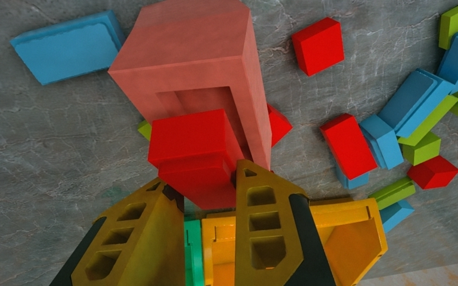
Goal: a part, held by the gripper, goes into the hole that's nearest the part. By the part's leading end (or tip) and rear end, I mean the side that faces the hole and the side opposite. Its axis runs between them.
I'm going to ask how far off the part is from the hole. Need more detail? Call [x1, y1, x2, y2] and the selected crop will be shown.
[110, 20, 310, 220]
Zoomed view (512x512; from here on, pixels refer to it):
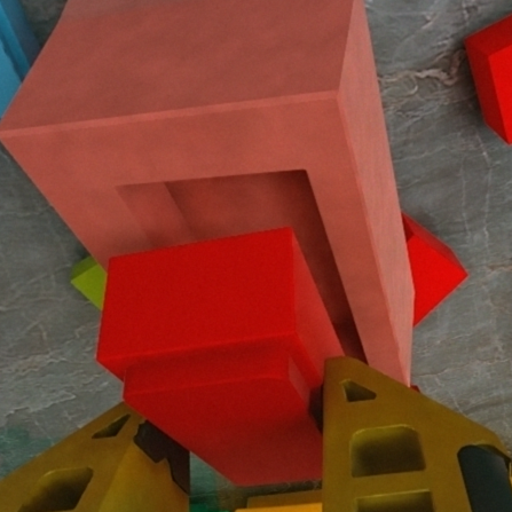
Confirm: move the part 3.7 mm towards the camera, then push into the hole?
Not yet. That move goes the wrong way. Swing the part's rear end 10° left and 2° towards the camera, pivoting on its leading end. Move the part 3.7 mm away from the camera. Then slide it straight in.
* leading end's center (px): (254, 329)
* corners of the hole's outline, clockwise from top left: (113, 185), (305, 168), (370, 369), (235, 369)
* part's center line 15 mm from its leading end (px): (254, 397)
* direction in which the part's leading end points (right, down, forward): [-0.04, -0.87, 0.49]
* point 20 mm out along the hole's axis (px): (245, 371)
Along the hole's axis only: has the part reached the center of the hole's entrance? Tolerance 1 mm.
no
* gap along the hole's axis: 12.0 mm
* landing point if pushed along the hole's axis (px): (264, 282)
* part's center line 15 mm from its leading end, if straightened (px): (240, 395)
